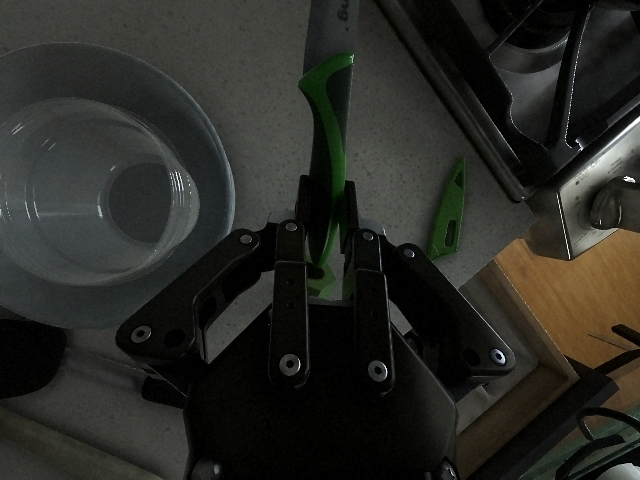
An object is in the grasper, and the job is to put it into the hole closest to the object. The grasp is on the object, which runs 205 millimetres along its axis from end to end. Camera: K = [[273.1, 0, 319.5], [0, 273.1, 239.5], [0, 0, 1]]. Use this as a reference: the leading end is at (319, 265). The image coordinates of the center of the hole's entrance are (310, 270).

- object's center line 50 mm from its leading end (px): (323, 200)
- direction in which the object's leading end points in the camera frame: [-0.06, 0.80, 0.59]
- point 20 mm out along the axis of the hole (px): (319, 247)
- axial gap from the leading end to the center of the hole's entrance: 5.3 mm
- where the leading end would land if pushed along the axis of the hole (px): (316, 271)
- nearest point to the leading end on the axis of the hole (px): (313, 264)
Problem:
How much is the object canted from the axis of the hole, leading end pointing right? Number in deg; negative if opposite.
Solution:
14
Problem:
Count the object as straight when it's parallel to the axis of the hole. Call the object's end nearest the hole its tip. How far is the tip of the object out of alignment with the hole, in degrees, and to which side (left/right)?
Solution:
14 degrees, right
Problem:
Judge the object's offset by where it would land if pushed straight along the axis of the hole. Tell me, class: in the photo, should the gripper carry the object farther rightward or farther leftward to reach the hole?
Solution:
It should carry it farther leftward.
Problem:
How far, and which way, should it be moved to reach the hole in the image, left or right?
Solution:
4.1 mm left
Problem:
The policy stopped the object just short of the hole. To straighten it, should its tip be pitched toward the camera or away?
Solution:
Its tip should be pitched toward the camera.
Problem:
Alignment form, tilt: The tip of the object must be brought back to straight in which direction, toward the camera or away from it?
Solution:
The tip must be brought back 8° toward the camera.
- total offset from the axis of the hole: 4.2 mm
